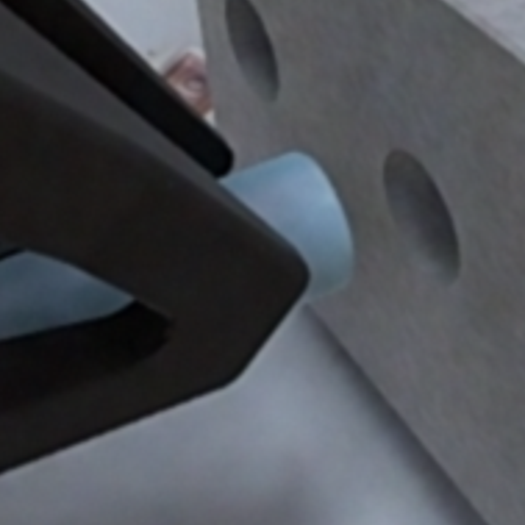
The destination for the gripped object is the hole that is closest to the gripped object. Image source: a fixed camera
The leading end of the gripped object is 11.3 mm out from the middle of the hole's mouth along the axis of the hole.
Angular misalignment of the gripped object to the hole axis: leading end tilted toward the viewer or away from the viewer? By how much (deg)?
toward, 1 deg
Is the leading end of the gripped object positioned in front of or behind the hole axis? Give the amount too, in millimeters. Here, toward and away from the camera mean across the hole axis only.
in front, 4.8 mm
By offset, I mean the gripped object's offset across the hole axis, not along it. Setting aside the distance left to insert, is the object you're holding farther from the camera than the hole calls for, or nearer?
Nearer
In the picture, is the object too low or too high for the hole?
It's too high in the picture.
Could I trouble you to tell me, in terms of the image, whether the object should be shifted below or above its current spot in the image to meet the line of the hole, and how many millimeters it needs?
Below, 3.7 mm
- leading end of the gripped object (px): [322, 217]
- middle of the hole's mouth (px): [420, 217]
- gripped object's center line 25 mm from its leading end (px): [77, 314]
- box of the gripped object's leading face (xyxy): [290, 150, 356, 284]
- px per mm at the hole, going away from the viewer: 3.7
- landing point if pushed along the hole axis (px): [423, 176]
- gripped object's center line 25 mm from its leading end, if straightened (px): [79, 316]
